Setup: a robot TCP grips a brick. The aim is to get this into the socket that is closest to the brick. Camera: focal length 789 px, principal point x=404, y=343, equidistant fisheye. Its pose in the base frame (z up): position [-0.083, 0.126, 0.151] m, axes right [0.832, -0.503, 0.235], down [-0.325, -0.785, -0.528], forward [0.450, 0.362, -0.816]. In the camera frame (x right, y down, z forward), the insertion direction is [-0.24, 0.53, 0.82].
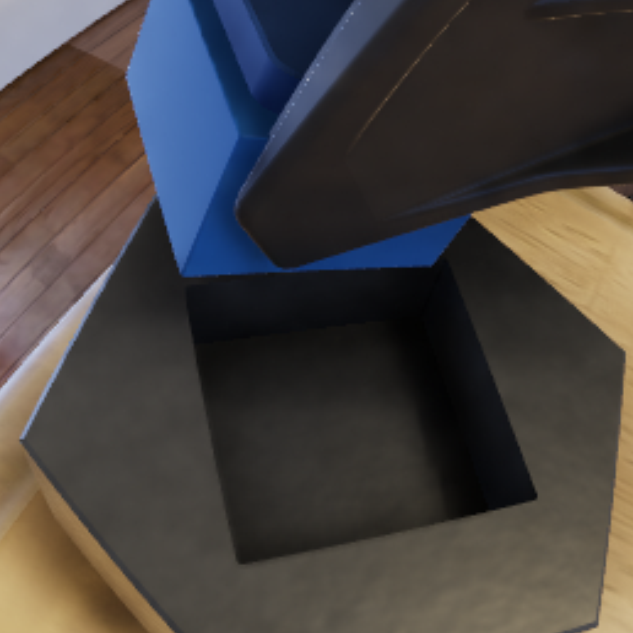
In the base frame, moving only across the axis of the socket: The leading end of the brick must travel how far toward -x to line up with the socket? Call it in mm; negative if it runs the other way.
-0.3
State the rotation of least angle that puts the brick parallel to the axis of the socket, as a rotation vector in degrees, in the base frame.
[-3, -14, 0]
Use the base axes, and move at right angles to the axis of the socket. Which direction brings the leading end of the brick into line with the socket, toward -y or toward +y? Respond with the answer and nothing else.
-y
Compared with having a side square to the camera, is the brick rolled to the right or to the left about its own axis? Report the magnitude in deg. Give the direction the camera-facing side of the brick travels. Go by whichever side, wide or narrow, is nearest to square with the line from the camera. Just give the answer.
Right, 35.2 degrees
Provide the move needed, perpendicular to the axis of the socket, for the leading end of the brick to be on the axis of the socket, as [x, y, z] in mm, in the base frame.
[0.3, -25.2, 0.0]
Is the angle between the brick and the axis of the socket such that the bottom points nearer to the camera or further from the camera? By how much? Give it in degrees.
Nearer, 6.8 degrees
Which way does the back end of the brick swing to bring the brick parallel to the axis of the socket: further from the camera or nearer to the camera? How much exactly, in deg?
Nearer, 6.8 degrees
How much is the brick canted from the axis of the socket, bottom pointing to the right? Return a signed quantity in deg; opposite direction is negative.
-12.7
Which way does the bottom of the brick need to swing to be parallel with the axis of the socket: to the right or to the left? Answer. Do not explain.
Right
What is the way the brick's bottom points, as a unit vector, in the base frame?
[-0.24, 0.05, -0.97]
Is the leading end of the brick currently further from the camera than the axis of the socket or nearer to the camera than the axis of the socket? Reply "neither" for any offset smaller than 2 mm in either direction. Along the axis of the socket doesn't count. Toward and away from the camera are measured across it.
Further
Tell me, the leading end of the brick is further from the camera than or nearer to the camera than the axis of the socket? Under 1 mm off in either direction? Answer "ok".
Further
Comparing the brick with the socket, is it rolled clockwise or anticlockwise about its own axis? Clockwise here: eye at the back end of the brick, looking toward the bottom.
Anticlockwise
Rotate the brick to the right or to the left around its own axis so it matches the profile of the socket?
Left
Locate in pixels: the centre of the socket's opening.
x=355, y=391
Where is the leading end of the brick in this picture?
x=275, y=167
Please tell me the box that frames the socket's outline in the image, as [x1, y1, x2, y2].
[183, 258, 539, 564]
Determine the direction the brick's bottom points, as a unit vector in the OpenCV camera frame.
[-0.45, 0.56, 0.70]
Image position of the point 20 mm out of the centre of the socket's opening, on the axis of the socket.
x=393, y=294
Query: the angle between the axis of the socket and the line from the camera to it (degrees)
30.7 degrees
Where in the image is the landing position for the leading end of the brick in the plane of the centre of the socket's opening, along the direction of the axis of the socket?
x=264, y=239
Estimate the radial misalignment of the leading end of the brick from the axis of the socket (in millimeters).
25.2 mm
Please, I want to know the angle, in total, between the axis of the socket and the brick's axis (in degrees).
14.4 degrees
